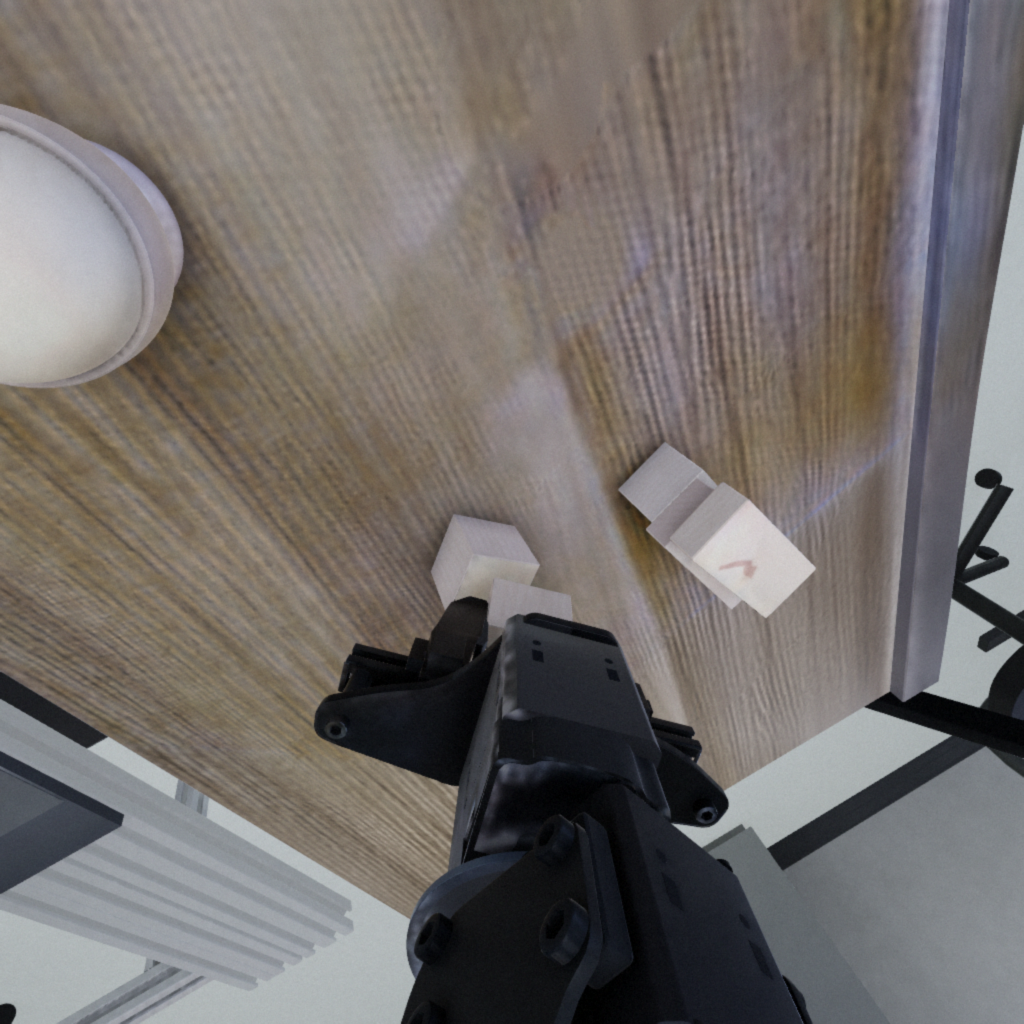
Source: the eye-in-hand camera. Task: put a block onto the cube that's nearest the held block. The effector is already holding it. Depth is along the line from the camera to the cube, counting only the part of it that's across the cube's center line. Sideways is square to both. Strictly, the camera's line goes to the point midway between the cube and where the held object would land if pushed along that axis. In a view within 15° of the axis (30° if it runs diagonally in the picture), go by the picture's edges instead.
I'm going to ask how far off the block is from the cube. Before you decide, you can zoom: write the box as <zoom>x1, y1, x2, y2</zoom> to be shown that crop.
<zoom>380, 510, 580, 710</zoom>
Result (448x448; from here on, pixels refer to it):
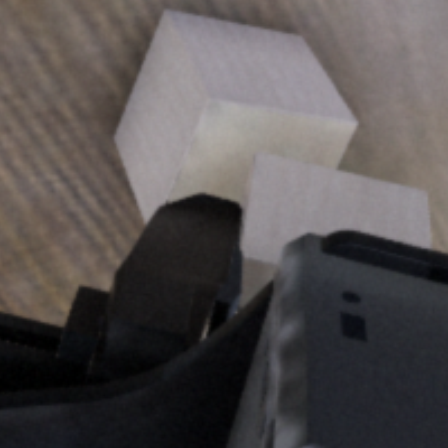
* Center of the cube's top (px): (255, 181)
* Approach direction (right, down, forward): [-0.33, -0.50, 0.80]
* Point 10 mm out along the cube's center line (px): (273, 217)
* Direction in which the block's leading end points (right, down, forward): [0.06, -0.44, 0.90]
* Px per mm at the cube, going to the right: 5.8
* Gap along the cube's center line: 14.8 mm
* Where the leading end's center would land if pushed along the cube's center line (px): (291, 184)
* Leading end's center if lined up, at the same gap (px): (282, 236)

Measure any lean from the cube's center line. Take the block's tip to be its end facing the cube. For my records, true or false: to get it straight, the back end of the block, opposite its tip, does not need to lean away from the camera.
False

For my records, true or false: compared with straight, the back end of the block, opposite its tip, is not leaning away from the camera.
True

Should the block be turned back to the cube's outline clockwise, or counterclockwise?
clockwise

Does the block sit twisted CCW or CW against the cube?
It sits twisted 8.9° CCW.

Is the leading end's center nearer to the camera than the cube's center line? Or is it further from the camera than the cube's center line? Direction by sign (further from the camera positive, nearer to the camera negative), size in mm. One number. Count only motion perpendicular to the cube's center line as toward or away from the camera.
4.6

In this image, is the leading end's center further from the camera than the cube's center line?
Yes

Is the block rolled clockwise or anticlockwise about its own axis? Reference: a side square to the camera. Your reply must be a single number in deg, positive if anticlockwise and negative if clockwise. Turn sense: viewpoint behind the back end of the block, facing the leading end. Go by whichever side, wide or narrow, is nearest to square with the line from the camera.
-11.0

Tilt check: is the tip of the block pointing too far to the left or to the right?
right

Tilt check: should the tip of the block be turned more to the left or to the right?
left
